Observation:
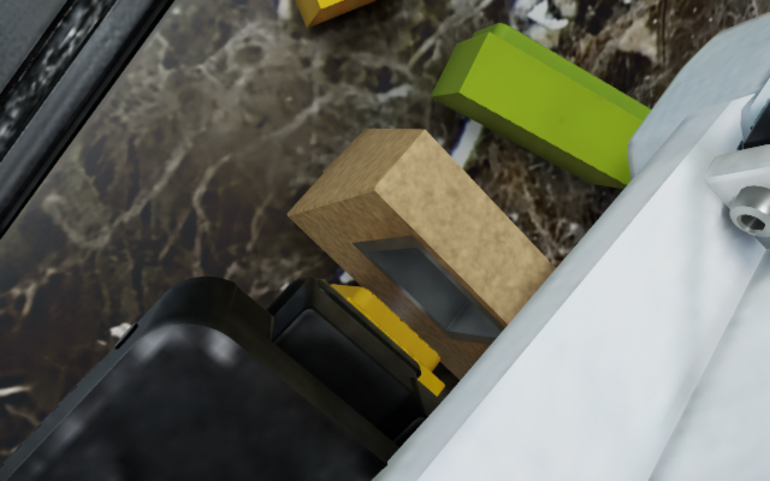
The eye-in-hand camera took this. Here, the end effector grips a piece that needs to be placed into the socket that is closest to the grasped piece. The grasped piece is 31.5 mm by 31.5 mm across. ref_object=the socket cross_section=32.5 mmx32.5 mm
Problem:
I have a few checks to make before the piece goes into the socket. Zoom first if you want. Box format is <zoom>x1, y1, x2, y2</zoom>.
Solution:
<zoom>310, 130, 630, 450</zoom>
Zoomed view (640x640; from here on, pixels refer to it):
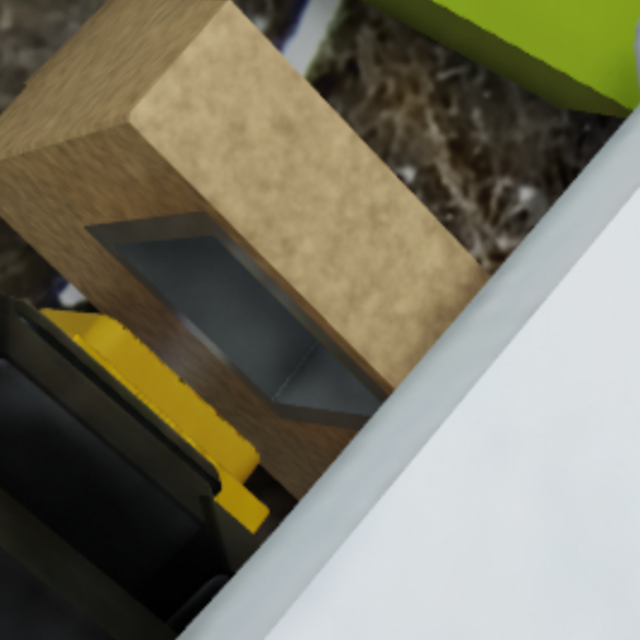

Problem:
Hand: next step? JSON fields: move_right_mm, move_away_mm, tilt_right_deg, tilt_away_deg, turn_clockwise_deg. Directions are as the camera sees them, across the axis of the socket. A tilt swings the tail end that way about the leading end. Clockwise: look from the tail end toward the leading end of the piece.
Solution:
{"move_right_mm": 5.4, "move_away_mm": 4.4, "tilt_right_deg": -1, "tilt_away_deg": -1, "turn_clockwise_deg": -1}

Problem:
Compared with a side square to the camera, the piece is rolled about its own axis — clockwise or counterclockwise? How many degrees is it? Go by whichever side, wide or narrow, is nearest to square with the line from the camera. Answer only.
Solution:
Clockwise, 21°

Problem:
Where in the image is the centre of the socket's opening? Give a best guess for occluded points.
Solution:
[246, 327]

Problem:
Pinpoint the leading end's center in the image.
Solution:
[147, 380]

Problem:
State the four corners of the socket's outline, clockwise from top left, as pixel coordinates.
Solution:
[111, 244], [213, 235], [398, 420], [274, 402]

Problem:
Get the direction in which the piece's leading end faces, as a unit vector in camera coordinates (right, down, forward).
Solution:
[0.61, -0.74, 0.28]

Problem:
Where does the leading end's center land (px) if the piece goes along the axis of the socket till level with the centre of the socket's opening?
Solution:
[219, 292]
